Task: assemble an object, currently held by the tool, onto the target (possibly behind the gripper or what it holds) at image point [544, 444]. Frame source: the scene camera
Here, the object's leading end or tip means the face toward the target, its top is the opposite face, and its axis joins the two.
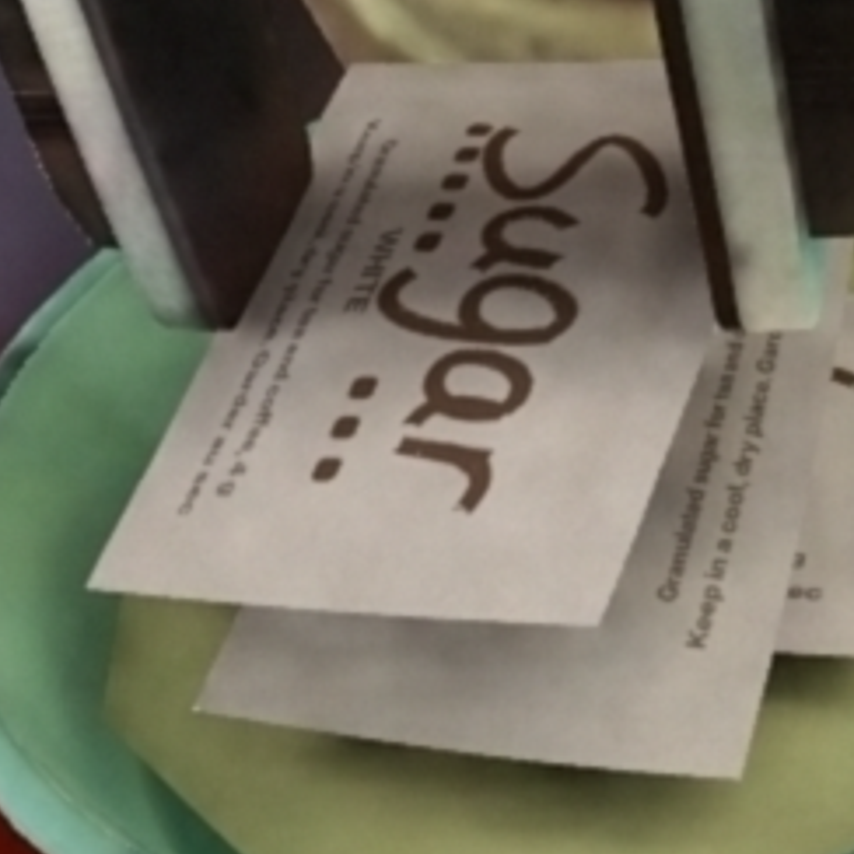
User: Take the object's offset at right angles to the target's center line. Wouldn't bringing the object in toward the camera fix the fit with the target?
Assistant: No
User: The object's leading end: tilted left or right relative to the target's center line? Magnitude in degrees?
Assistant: 0°
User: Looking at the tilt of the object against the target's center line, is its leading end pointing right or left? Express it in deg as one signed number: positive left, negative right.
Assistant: 0
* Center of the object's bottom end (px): (477, 289)
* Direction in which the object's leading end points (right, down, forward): [0.24, 0.87, 0.43]
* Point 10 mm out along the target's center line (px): (520, 350)
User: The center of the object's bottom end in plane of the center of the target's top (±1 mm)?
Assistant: No
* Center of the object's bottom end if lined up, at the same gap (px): (499, 269)
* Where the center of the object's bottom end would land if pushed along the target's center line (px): (524, 465)
